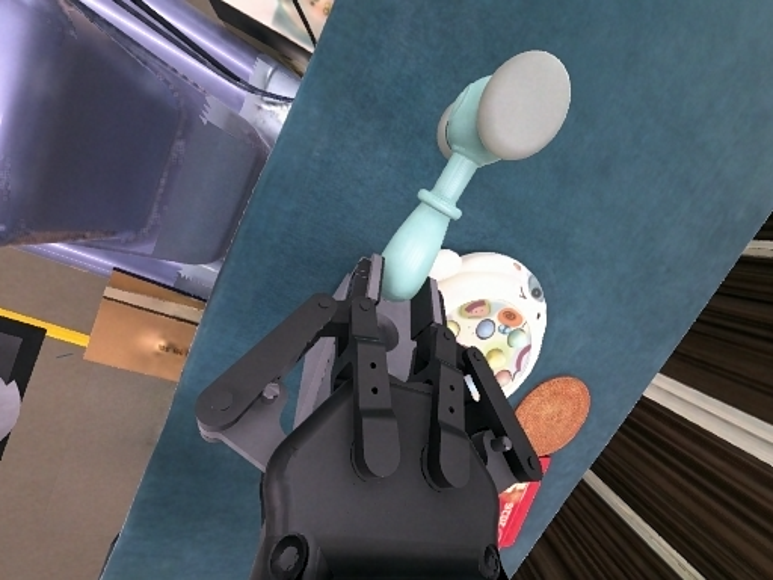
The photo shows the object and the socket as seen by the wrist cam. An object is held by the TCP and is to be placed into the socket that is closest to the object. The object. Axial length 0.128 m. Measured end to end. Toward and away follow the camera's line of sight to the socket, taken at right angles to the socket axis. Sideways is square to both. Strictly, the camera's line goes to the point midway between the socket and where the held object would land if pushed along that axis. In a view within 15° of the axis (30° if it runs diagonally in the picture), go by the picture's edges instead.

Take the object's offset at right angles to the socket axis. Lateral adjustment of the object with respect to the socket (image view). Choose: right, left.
Right
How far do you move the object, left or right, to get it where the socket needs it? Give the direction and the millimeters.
12 mm right
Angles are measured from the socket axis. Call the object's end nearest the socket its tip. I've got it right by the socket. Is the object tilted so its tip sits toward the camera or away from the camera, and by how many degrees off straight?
Tip toward the camera, 17.3°
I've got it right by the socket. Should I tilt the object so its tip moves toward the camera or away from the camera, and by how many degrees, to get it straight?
Tip away from the camera, 17.3°
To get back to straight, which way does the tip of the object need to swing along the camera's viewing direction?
Away from the camera
